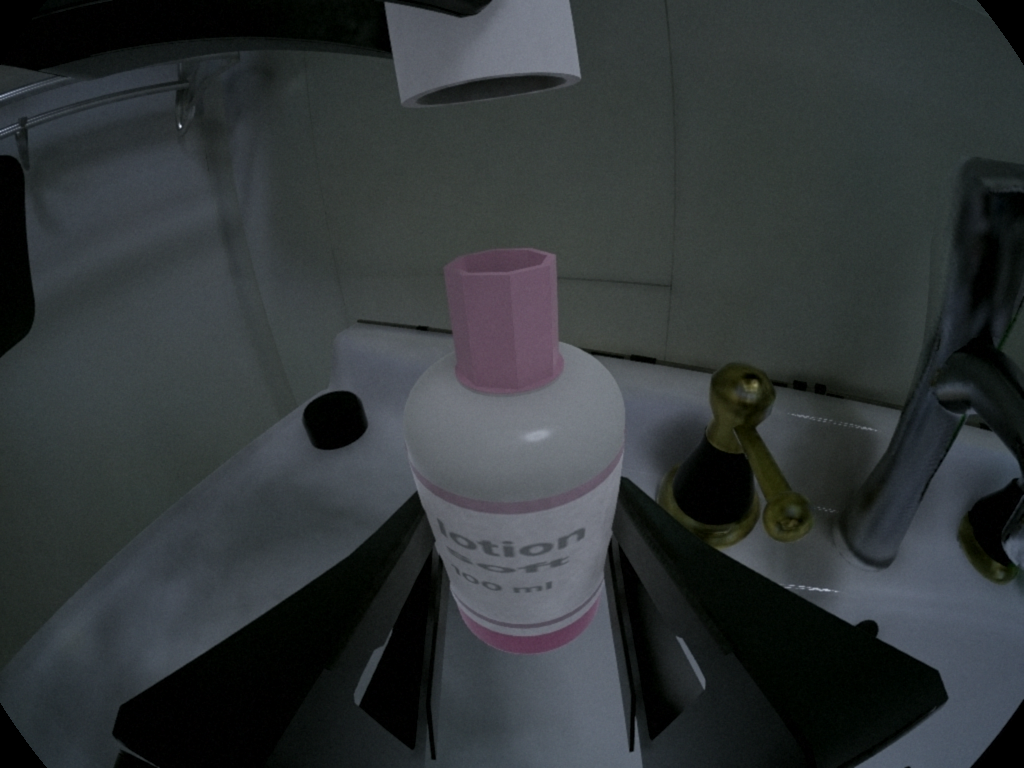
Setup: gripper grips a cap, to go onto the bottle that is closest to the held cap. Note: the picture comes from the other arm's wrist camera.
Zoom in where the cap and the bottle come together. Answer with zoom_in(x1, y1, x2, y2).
zoom_in(250, 0, 770, 520)
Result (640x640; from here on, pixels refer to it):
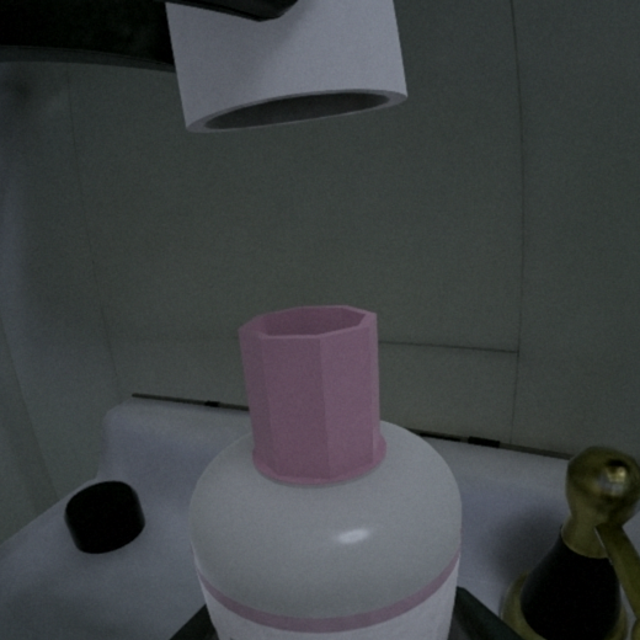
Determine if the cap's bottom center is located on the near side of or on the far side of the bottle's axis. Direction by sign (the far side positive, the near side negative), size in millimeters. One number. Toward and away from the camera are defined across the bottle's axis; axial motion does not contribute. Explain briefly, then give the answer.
Bottom at (296, 110), bottle at (307, 319)
Gap along the axis ≈ 26.3 mm
Pushed straight on, it lands at (316, 336)
Its miss has a component of 16.8 px to the near side
Scale that way ≈ 1.97 px/mm
Offset = 16.8 / 1.97 = 8.5 mm
Answer: -8.5
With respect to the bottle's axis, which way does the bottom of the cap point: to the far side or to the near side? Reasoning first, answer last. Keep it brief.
Bottom at (296, 110)
10 mm back along its center line: (283, 28)
If it were straight, that would be at (289, 29)
The difference has a component of 1.0 px to the near side
At about 2.72 px/mm, that's 1.0 / 2.72 = 0.4 mm
Its top leans asin(0.4 / 10) = 2° that way, so its bottom points to the far side
Answer: far side
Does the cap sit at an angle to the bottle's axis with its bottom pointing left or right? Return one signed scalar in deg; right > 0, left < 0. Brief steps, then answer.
Bottom at (296, 110)
10 mm back along its center line: (283, 28)
If it were straight, that would be at (289, 29)
The difference has a component of 5.9 px left
At about 9.45 px/mm, that's 5.9 / 9.45 = 0.6 mm
Its top leans asin(0.6 / 10) = 3° that way, so its bottom points right
Answer: +3
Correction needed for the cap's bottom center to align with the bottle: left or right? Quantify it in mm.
0.9 mm left
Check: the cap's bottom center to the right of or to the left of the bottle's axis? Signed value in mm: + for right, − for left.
+0.9
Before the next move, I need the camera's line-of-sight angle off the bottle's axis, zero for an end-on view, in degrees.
76
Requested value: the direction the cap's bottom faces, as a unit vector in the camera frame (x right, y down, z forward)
[0.14, 0.83, 0.54]
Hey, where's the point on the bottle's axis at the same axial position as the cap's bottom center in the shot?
(289, 122)
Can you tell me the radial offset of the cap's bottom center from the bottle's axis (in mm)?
8.6
